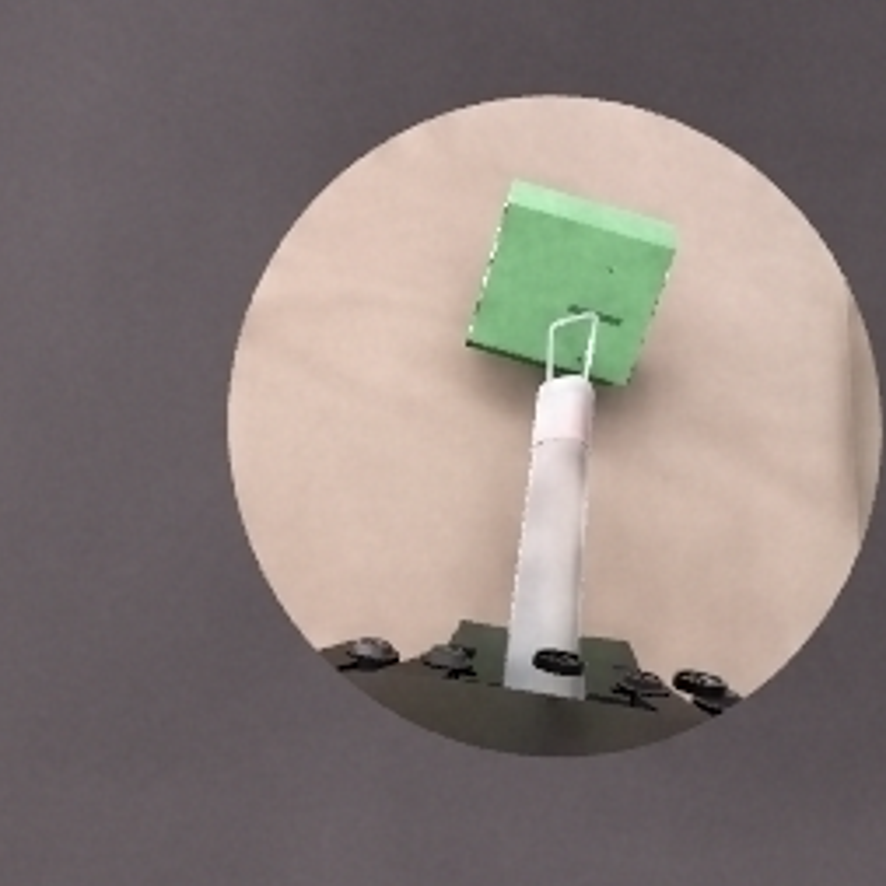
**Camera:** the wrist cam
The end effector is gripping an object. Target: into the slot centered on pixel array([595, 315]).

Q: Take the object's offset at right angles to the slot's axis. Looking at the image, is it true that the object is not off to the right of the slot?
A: Yes
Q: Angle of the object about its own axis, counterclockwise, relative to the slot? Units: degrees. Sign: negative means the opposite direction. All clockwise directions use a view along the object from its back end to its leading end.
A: 36
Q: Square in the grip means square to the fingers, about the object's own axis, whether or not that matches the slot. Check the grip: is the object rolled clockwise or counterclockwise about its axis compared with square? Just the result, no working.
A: counterclockwise
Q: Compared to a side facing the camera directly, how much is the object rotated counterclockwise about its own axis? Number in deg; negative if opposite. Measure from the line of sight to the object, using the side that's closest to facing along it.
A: 24
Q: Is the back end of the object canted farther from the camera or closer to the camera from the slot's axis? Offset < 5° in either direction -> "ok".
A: farther
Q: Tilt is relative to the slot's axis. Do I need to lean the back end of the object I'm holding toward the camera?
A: Yes.
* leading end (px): (574, 317)
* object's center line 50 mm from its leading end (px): (561, 460)
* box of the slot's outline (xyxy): [567, 304, 623, 326]
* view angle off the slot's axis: 27°
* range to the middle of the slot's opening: 25.6 cm
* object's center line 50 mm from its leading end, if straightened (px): (565, 429)
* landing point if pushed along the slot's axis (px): (574, 314)
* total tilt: 9°
